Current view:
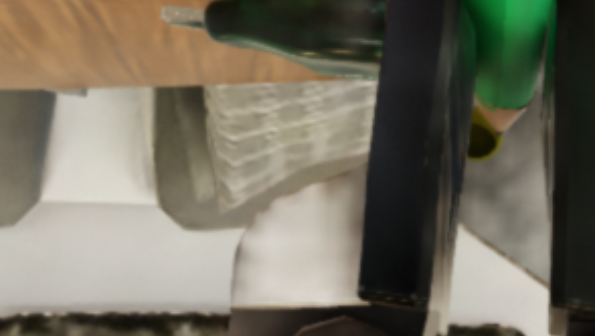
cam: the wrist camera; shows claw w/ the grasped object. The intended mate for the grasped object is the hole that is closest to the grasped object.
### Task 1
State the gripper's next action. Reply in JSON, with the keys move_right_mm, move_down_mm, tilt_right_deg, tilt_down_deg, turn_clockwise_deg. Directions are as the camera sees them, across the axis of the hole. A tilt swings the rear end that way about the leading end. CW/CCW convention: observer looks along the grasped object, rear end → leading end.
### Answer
{"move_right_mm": -3.6, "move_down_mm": -0.3, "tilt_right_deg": 0, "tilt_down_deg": 9, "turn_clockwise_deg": 0}
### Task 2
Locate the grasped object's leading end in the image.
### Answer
[499, 134]
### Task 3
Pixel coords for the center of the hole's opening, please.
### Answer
[473, 133]
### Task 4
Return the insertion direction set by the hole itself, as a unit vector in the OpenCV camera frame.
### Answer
[-0.04, 0.18, 0.98]
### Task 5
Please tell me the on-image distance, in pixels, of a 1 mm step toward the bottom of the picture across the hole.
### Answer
6.9
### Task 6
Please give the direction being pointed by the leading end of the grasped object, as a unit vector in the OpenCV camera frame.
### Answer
[-0.04, 0.34, 0.94]
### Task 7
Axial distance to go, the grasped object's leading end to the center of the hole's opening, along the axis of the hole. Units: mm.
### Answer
Hard to tell when looking along the axis: roughly 0 to 8 mm. A side view would settle it.
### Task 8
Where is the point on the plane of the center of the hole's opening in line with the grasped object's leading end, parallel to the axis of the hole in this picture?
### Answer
[498, 135]
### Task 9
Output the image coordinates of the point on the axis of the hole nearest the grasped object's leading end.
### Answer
[473, 131]
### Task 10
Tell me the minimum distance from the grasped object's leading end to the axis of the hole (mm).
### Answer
3.7
